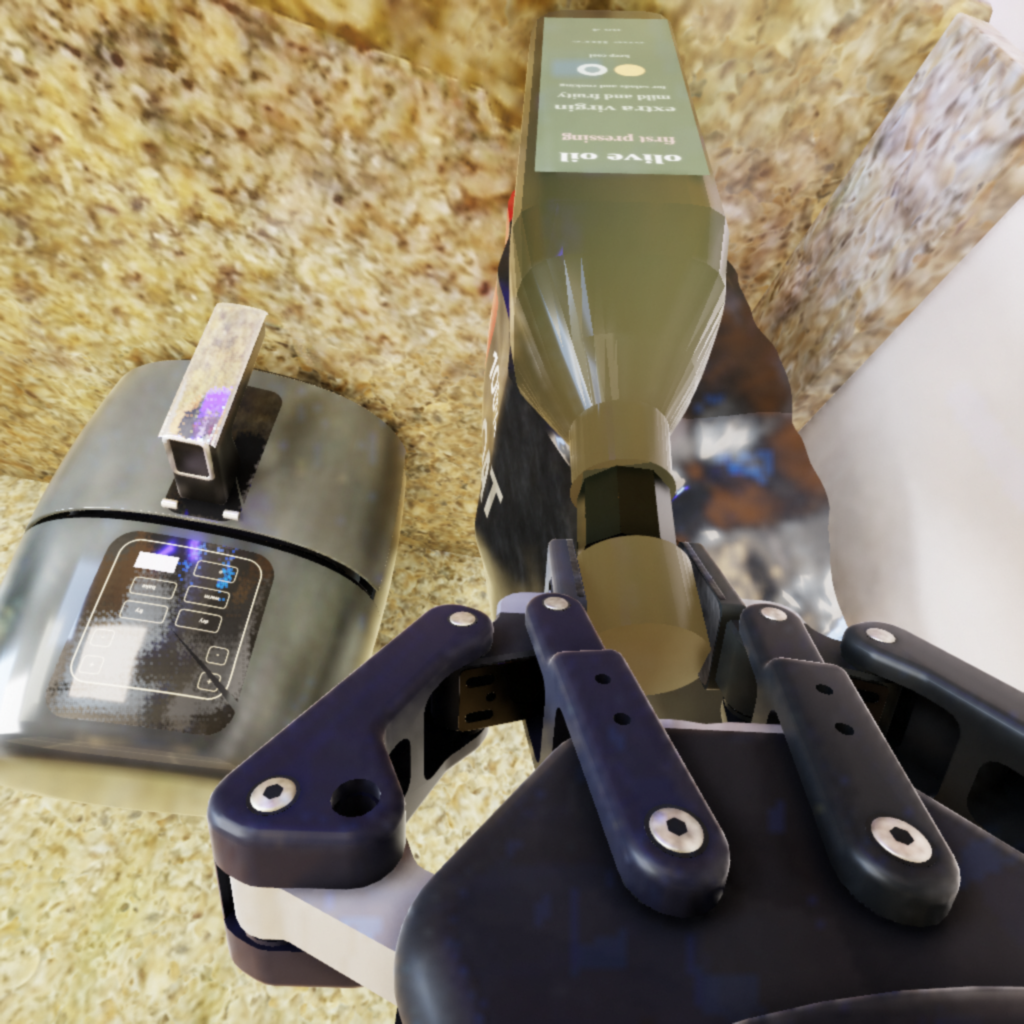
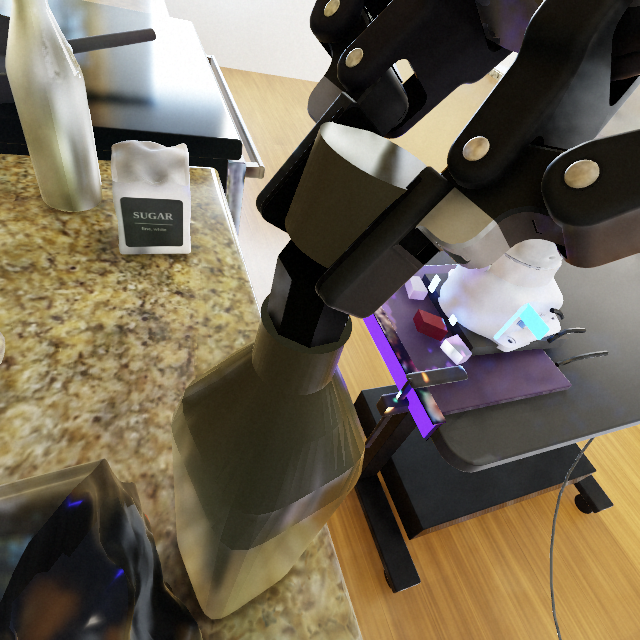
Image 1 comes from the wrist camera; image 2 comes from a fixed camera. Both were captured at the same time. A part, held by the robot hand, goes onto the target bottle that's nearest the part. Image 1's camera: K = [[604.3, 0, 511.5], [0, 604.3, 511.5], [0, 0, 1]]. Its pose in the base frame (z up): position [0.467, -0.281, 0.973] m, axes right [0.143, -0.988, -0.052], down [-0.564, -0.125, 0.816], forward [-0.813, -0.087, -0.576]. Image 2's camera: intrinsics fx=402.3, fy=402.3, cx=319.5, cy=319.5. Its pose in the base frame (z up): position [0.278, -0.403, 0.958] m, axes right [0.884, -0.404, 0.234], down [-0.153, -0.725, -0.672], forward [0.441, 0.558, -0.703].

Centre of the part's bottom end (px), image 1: (628,575)
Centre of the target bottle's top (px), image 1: (627,560)
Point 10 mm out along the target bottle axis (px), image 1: (629,593)
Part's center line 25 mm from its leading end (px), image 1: (640,660)
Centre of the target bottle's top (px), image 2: (324,263)
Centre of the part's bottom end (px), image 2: (338,241)
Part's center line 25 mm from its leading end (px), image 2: (380,157)
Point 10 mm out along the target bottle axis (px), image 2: (333,234)
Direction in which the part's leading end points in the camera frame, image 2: [-0.37, 0.69, 0.63]
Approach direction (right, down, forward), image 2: [-0.23, 0.67, 0.70]
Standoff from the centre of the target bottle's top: 6.6 mm
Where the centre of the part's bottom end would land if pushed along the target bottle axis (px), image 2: (332,259)
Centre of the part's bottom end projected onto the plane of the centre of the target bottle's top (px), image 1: (626,553)
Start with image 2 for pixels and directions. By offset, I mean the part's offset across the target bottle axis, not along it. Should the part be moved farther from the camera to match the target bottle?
No
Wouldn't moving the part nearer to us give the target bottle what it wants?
Yes
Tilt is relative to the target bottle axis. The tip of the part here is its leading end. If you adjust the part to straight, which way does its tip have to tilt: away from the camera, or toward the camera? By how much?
Away from the camera, 5 degrees
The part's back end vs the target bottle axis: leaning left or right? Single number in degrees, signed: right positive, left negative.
7
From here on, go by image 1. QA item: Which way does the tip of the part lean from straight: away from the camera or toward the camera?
The tip leans 9° away from the camera.
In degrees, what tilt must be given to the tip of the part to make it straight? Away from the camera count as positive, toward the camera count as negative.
-9°
